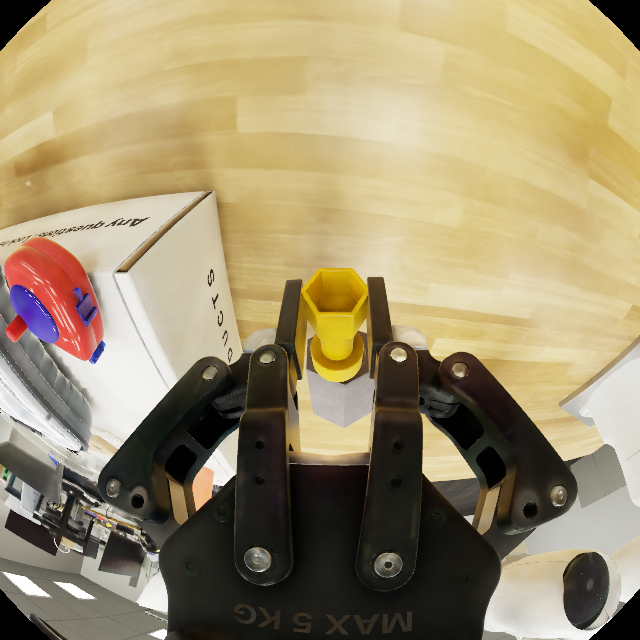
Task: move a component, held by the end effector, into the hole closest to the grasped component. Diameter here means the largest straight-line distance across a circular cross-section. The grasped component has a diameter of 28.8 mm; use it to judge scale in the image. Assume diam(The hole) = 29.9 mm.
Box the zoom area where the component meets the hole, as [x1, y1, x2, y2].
[230, 220, 480, 470]
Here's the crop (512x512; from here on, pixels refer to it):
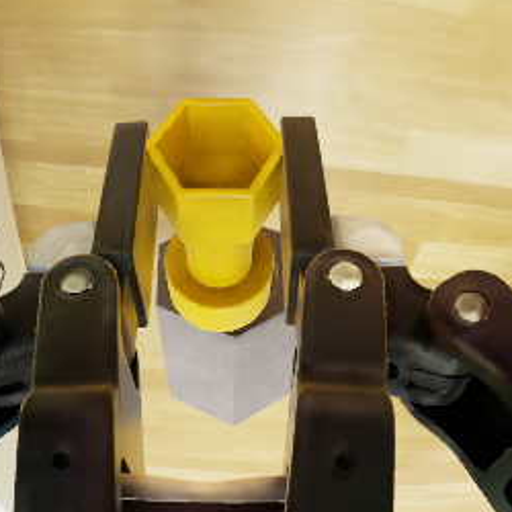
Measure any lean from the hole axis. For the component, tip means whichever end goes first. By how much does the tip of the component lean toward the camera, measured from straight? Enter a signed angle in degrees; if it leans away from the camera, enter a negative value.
-16°
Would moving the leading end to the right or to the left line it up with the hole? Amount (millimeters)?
Right, 3.2 mm
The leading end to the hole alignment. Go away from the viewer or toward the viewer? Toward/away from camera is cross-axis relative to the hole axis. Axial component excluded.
Away
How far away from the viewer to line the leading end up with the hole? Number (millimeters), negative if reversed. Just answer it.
12.5
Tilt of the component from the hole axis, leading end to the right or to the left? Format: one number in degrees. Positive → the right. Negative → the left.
0
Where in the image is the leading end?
(219, 285)
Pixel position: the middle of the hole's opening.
(230, 270)
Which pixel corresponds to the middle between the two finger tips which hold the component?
(216, 153)
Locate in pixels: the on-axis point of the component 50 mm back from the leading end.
(217, 187)
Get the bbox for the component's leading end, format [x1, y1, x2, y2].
[169, 242, 269, 332]
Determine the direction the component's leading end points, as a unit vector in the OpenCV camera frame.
[0.06, 0.54, 0.84]
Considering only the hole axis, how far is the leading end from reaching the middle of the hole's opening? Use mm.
7.3 mm
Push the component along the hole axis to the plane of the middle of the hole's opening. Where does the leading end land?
(220, 301)
